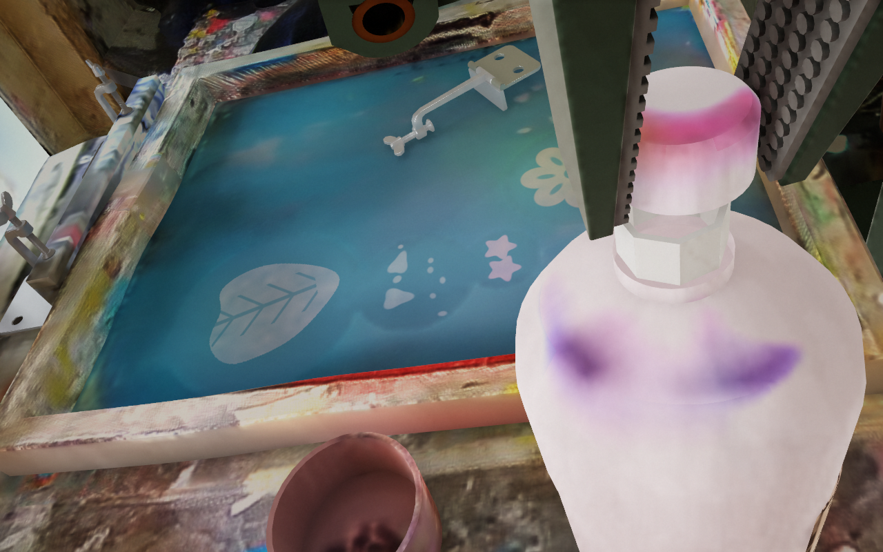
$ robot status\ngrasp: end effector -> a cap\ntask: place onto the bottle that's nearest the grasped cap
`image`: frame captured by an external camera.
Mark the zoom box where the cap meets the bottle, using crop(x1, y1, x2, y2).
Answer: crop(540, 50, 790, 300)
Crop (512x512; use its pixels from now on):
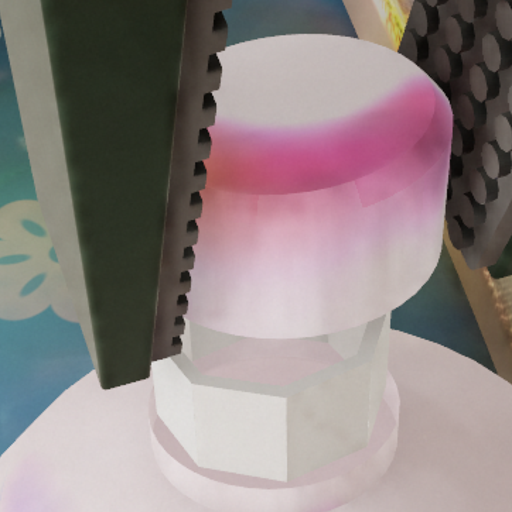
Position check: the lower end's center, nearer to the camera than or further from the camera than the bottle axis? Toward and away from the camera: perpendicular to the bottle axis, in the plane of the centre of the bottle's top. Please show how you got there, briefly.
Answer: Lower end at (285, 243), bottle at (267, 314)
Gap along the axis ≈ 3.8 mm
Pushed straight on, it lands at (285, 272)
Its miss has a component of 40.5 px further from the camera
Scale that way ≈ 6.95 px/mm
Offset = 40.5 / 6.95 = 5.8 mm
Answer: Further
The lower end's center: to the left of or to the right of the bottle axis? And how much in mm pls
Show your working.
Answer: Lower end at (285, 243), bottle at (267, 314)
Gap along the axis ≈ 3.8 mm
Pushed straight on, it lands at (285, 272)
Its miss has a component of 18.4 px to the right
Scale that way ≈ 10.78 px/mm
Offset = 18.4 / 10.78 = 1.7 mm
Answer: Right, 1.7 mm
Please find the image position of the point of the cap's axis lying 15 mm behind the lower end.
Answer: (284, 116)
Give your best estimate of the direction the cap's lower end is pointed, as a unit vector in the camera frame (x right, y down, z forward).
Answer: [0.26, 0.65, 0.72]
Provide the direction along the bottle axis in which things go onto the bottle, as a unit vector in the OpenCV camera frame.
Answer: [0.26, 0.65, 0.72]
